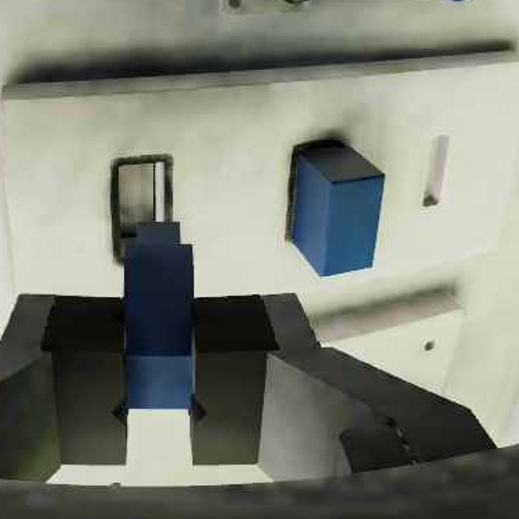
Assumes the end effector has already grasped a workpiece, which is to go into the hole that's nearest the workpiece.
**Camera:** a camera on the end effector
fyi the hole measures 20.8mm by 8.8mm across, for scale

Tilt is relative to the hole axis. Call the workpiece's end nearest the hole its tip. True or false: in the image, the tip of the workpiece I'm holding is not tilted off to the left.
True

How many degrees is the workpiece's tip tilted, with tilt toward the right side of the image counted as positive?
11°

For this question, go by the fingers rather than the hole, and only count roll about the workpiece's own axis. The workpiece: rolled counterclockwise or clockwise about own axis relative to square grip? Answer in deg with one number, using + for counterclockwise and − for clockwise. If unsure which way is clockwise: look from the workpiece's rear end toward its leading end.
0

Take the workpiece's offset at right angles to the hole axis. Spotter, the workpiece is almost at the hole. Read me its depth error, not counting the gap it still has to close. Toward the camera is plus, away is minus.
+2 mm

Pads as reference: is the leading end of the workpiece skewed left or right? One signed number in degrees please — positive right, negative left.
0
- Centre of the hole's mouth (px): (142, 213)
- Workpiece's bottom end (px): (157, 270)
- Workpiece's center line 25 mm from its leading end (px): (158, 376)
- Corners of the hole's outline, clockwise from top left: (118, 165), (165, 161), (164, 256), (120, 261)
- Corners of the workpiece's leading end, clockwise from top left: (137, 221), (179, 221), (177, 315), (137, 315)
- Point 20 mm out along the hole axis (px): (164, 268)
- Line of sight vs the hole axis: 30°
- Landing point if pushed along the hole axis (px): (133, 206)
